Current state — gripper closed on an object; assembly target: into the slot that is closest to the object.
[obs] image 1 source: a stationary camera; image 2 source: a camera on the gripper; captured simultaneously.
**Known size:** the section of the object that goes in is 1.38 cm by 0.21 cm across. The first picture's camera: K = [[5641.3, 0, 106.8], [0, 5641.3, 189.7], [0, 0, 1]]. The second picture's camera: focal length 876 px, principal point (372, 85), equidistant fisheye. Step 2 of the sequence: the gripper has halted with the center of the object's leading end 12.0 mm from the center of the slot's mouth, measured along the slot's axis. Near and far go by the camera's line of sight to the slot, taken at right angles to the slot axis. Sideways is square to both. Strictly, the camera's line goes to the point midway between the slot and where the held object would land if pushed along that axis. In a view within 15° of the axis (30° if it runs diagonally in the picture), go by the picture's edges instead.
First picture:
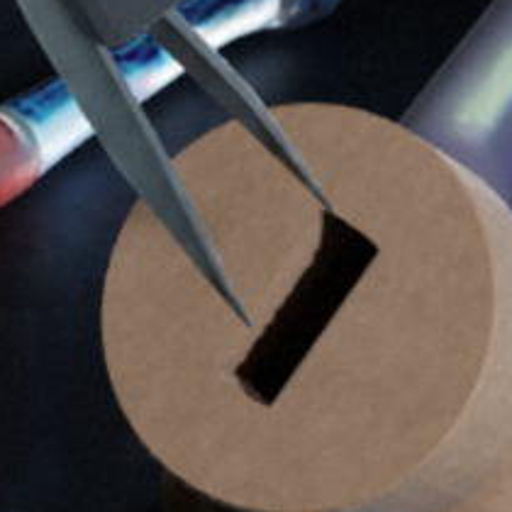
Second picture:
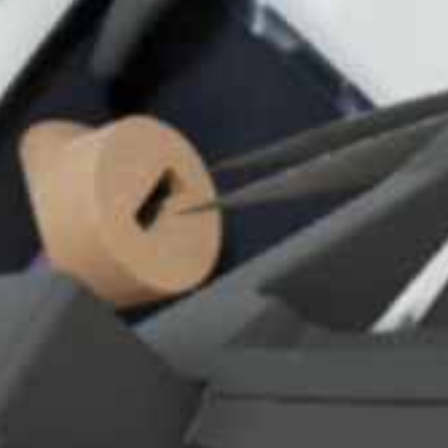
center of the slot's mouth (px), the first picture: (295, 307)
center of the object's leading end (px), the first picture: (290, 267)
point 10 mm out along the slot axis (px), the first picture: (262, 290)
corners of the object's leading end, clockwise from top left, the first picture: (329, 206), (335, 210), (251, 329), (245, 324)
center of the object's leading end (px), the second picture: (190, 192)
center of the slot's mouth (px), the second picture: (161, 202)
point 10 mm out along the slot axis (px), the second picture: (194, 191)
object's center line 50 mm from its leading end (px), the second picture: (385, 142)
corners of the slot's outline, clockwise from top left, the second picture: (169, 165), (187, 189), (153, 242), (133, 217)
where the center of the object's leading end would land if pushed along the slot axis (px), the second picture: (150, 206)
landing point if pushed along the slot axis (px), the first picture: (329, 288)
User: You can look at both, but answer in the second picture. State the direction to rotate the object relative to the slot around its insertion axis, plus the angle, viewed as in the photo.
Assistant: clockwise, 3°
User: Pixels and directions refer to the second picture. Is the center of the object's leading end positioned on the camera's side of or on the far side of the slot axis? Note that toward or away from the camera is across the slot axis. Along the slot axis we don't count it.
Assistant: camera's side
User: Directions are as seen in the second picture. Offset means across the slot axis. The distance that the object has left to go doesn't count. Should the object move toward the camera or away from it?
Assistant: away
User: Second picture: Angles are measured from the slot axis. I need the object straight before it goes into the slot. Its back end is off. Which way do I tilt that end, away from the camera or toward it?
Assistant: Away from the camera.
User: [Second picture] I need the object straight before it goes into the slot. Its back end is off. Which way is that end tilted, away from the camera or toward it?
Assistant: Toward the camera.
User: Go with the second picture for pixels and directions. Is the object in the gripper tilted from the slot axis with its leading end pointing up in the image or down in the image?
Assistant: up
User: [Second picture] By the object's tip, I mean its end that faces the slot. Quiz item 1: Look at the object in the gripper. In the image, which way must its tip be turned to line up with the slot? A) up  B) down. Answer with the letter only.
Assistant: B
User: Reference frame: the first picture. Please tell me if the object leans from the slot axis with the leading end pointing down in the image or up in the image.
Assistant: down
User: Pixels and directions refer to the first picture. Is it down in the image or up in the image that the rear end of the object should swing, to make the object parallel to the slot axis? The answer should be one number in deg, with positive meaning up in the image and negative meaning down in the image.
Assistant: -9
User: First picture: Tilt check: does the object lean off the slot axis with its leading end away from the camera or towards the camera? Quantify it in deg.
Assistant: away, 1°
